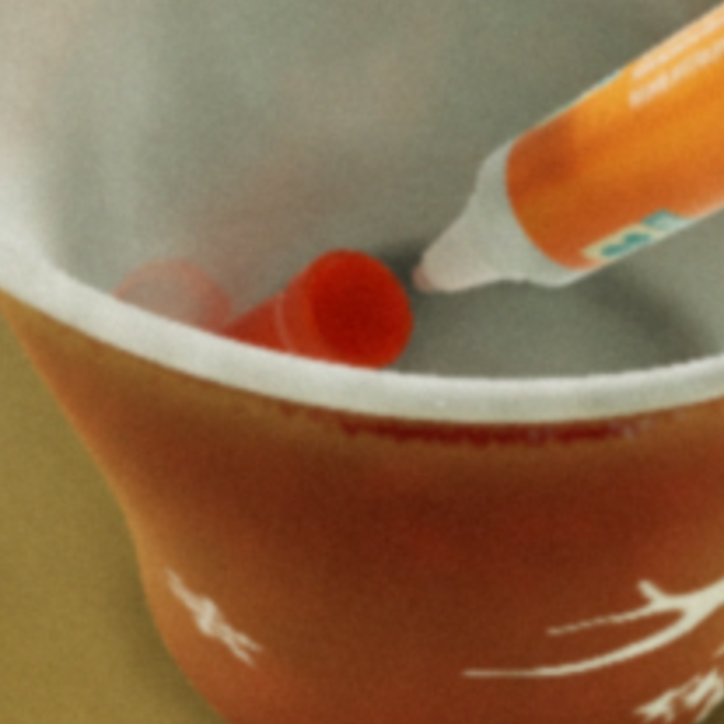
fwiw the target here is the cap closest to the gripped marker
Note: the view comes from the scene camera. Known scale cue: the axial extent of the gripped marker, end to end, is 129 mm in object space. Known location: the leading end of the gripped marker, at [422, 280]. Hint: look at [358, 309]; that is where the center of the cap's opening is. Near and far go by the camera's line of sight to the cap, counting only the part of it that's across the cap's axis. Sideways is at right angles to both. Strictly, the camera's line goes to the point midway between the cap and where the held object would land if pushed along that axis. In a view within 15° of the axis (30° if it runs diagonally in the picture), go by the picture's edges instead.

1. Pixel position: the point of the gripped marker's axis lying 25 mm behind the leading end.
[538, 215]
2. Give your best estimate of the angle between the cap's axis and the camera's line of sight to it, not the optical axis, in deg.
35
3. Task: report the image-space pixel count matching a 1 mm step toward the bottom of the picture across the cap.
8.3
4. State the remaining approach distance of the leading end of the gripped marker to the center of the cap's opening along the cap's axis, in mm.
2.1 mm
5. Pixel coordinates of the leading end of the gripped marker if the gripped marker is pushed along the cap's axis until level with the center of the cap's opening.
[413, 284]
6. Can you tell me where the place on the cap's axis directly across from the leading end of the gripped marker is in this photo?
[367, 305]
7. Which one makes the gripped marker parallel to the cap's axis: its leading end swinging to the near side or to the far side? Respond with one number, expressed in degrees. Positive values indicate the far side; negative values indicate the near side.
-1
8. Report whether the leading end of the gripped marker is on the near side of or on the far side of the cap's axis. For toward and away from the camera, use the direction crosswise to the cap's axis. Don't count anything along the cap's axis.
Far side
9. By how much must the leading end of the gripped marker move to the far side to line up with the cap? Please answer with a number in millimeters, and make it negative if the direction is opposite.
-9.3
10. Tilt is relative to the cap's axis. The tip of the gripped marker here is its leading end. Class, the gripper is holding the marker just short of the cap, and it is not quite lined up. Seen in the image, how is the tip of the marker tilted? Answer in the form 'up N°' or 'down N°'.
down 3°
